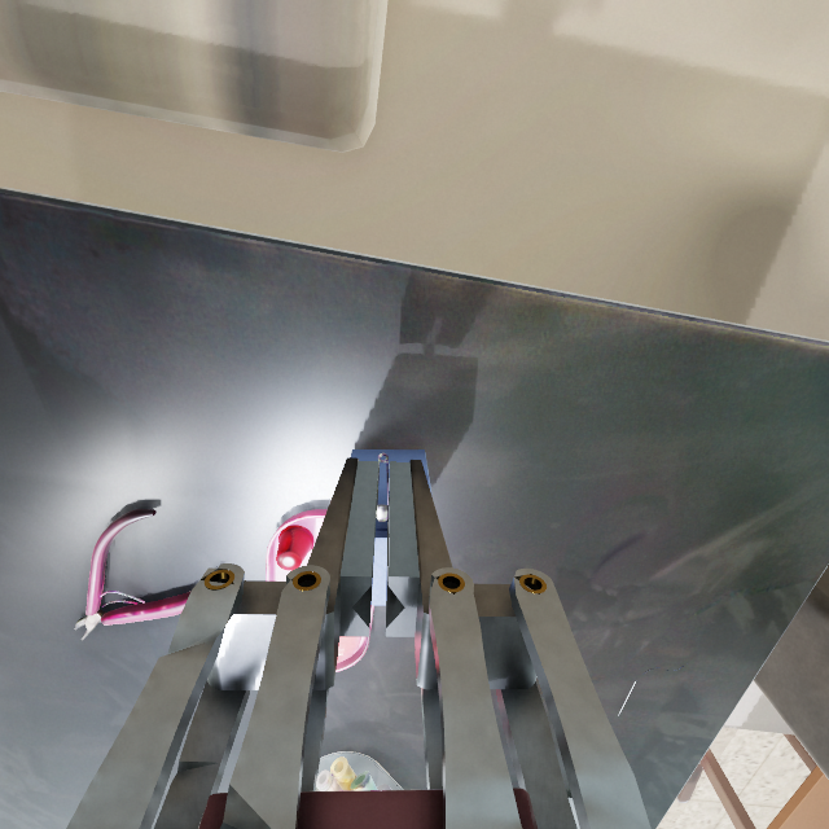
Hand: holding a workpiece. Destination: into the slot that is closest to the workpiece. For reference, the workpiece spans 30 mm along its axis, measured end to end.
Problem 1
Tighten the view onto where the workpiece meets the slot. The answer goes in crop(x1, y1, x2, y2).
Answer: crop(330, 410, 460, 540)
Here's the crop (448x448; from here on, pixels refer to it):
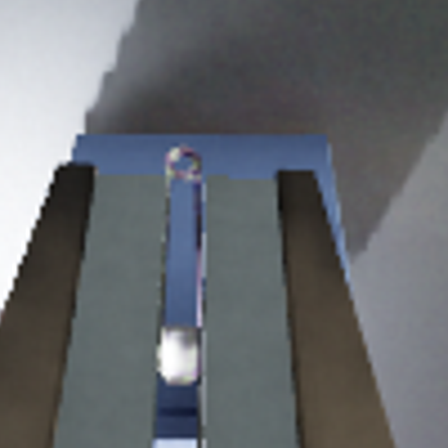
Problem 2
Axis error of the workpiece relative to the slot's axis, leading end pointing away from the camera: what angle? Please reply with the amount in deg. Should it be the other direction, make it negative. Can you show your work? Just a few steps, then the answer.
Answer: If it were straight, the workpiece would be seen about 54° from end-on
It's seen about 56° from end-on
Its back end leans 56 - 54 = 2° away from the camera, so its leading end points toward the camera
Answer: -2
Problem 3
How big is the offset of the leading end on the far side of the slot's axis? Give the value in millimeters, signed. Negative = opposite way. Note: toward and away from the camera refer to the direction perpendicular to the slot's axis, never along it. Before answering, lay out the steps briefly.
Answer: Leading end at (179, 384), slot at (181, 411)
Gap along the axis ≈ 2.5 mm
Pushed straight in, it lands at (179, 403)
Its miss has a component of 8.7 px away from the camera
Scale that way ≈ 5.46 px/mm
Offset = 8.7 / 5.46 = 1.6 mm
Answer: 1.6
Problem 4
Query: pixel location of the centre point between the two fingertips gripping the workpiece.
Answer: (182, 263)
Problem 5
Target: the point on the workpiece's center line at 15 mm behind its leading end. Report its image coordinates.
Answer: (181, 267)
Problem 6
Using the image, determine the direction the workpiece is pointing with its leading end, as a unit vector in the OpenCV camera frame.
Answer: [-0.04, 0.94, 0.35]
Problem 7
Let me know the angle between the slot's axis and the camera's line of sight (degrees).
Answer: 53 deg
